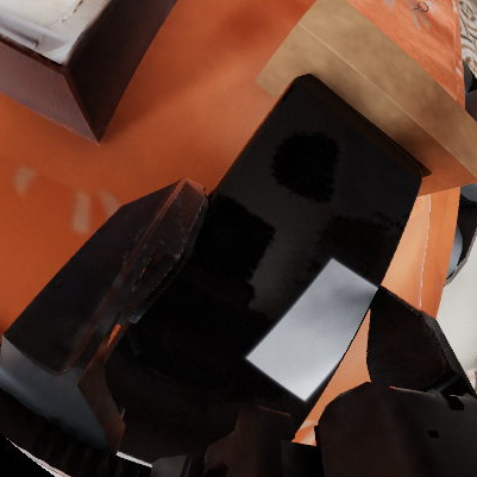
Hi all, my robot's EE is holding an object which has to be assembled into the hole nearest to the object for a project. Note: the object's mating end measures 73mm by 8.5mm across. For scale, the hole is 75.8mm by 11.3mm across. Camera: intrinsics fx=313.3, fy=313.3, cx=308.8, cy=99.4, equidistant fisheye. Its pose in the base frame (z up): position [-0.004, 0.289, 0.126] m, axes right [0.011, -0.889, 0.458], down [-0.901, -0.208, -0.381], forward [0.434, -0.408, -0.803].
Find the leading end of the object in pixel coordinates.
x=366, y=124
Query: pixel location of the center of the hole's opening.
x=370, y=131
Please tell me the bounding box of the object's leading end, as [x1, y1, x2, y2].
[302, 70, 423, 169]
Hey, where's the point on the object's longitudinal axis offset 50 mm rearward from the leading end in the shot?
x=311, y=230
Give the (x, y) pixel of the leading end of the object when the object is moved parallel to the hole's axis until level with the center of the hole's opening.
x=367, y=122
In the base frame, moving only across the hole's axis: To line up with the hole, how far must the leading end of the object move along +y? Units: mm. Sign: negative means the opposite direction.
-4
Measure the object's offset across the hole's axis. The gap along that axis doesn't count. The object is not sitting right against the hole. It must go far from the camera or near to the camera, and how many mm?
Far from the camera, by 5 mm.
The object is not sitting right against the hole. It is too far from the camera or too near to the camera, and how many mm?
Too near to the camera, by 5 mm.
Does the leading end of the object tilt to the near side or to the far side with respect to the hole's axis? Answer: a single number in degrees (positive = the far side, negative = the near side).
-2
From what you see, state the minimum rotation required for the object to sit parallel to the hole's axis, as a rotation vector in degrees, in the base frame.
[1, 3, 1]
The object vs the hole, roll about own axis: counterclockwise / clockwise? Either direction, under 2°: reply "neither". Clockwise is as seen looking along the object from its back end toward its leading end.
neither
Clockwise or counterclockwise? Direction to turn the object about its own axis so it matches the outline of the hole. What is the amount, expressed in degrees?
Counterclockwise, 1°
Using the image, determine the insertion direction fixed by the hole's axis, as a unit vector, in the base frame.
[0.88, -0.47, 0.00]
